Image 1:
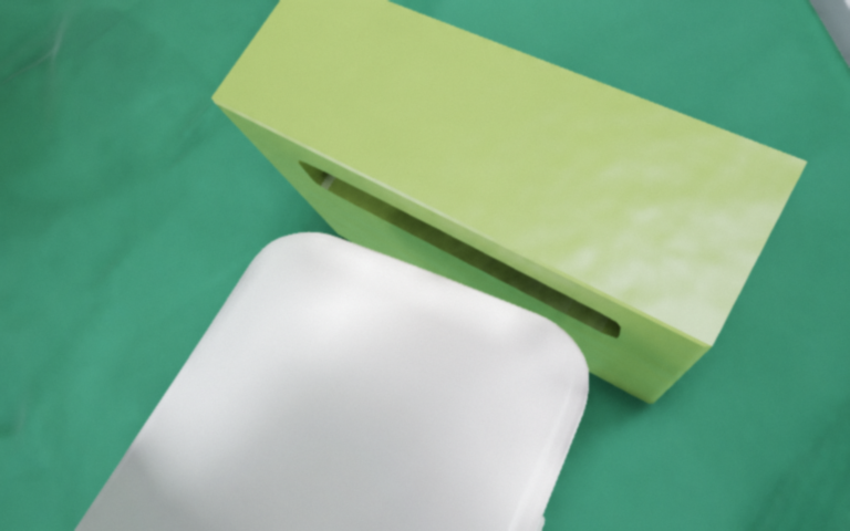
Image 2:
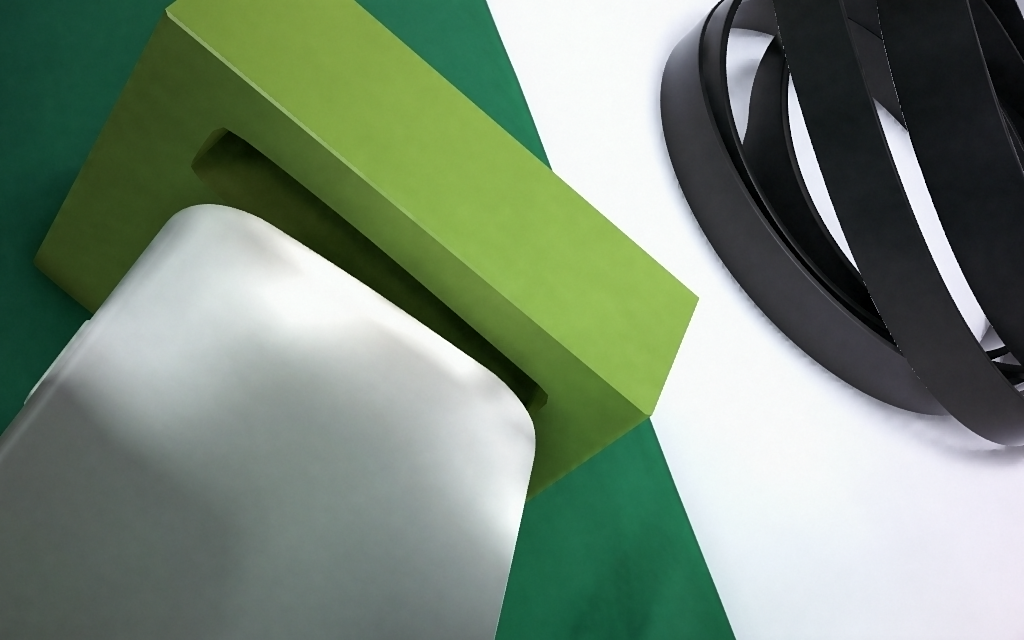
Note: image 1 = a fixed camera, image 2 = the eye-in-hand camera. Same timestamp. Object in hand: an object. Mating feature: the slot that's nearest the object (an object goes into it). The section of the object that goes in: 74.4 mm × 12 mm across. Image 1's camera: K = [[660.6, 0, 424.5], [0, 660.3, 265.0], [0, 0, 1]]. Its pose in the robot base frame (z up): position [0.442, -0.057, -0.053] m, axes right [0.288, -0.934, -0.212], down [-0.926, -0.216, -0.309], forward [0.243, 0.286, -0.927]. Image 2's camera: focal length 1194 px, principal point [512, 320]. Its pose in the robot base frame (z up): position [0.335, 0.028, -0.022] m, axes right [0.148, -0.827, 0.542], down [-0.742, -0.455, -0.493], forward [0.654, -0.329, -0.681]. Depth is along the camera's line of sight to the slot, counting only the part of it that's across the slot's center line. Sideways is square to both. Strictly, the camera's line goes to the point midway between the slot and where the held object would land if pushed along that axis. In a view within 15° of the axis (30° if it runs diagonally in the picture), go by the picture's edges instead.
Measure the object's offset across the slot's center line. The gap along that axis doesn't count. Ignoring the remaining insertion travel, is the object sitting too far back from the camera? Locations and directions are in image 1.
No.
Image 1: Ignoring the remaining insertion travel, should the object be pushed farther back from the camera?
Yes.
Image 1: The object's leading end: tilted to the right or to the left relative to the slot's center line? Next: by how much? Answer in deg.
Left, 3 degrees
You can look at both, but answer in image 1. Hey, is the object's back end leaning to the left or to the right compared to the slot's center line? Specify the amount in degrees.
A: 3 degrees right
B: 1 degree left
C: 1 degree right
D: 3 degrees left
A
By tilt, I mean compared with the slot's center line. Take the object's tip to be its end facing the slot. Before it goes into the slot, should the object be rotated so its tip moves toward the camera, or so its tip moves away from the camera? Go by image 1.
It should be rotated so its tip moves toward the camera.
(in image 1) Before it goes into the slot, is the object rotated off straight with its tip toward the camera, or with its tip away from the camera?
It's rotated with its tip away from the camera.
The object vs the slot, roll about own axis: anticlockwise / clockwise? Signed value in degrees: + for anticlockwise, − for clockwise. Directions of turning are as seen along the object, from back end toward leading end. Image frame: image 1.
+2
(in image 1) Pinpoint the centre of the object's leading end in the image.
[432, 279]
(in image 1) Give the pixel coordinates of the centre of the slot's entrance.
[447, 243]
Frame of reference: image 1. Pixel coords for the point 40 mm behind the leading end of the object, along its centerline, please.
[337, 459]
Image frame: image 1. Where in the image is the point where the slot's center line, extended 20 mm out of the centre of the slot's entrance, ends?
[398, 324]
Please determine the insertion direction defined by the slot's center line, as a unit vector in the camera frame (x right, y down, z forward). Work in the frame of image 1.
[0.51, -0.84, 0.16]
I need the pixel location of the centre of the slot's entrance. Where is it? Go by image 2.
[372, 283]
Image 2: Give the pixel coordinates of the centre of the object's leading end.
[367, 311]
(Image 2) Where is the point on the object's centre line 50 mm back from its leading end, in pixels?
[282, 507]
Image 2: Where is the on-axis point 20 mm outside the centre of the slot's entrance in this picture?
[322, 350]
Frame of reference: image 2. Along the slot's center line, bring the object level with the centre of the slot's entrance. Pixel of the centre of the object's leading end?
[388, 283]
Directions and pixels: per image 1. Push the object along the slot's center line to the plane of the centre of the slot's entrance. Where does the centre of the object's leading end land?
[454, 244]
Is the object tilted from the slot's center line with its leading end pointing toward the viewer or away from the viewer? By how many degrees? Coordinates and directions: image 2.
Away, 10 degrees
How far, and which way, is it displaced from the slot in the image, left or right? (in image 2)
2.3 mm right
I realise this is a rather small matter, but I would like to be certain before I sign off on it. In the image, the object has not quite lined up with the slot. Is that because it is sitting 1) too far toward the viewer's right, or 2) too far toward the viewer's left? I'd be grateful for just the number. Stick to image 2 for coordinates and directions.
1
